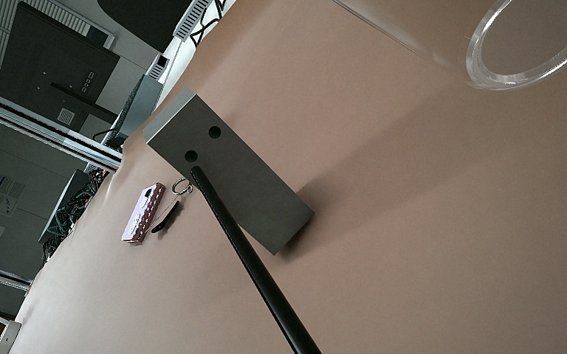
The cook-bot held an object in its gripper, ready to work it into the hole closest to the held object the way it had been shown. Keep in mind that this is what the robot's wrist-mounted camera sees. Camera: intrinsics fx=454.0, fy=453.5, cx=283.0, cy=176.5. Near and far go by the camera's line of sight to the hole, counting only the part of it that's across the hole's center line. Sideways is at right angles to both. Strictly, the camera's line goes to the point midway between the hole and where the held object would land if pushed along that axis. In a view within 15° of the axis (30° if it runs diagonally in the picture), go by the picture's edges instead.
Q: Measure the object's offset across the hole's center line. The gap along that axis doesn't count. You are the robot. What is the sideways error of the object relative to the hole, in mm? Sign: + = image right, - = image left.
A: -1.9 mm
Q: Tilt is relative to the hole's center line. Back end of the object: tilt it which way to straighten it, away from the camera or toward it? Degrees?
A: Toward the camera, 6°
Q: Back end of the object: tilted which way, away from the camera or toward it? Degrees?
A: Away from the camera, 6°
